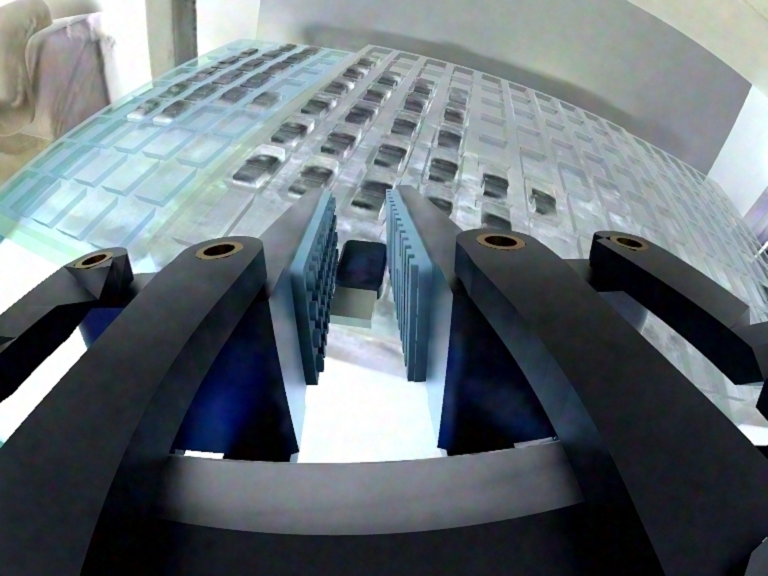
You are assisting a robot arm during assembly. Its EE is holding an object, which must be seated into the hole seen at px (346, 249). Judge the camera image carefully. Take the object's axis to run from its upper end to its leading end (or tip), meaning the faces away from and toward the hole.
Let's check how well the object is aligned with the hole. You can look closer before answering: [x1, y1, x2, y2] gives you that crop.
[180, 140, 540, 500]
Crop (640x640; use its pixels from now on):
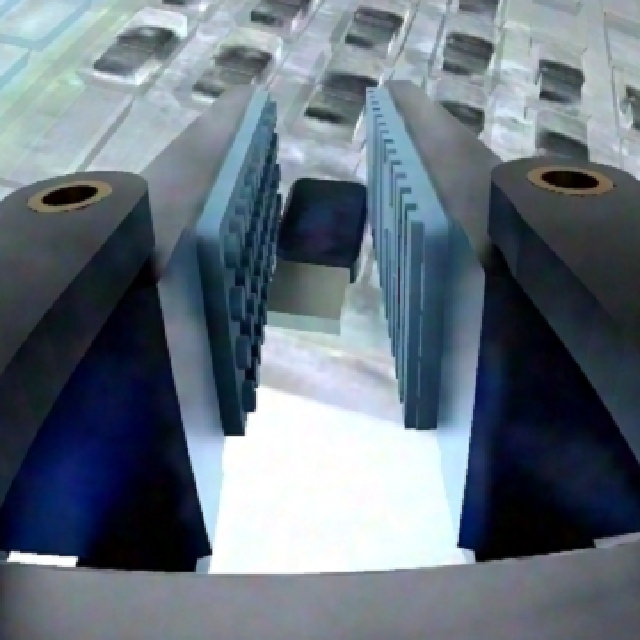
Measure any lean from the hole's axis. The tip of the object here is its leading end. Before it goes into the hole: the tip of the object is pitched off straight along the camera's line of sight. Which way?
Away from the lens
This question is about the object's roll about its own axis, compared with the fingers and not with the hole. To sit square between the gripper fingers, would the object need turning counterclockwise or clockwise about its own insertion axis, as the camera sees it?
Counterclockwise
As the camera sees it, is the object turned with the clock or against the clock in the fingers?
with
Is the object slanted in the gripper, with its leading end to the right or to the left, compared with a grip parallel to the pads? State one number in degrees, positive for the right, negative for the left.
1
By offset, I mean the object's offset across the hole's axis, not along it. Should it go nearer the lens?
No
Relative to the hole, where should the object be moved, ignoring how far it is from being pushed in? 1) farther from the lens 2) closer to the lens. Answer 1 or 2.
1
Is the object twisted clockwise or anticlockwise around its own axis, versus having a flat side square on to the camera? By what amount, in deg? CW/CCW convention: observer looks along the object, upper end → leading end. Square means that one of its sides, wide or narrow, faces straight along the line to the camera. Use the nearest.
Clockwise, 14°
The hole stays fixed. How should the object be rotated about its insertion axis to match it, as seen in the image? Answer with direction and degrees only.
clockwise 5 degrees
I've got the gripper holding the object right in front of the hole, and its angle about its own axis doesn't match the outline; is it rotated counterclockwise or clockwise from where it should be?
It's rotated 5° counterclockwise from where it should be.
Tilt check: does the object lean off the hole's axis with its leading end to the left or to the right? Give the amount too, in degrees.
Right, 9°
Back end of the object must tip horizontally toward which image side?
Right
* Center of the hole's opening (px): (295, 194)
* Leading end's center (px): (319, 264)
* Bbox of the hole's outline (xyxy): [218, 131, 362, 271]
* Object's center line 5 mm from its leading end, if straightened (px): (322, 245)
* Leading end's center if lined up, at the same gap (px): (298, 174)
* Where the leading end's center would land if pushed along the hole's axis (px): (316, 284)
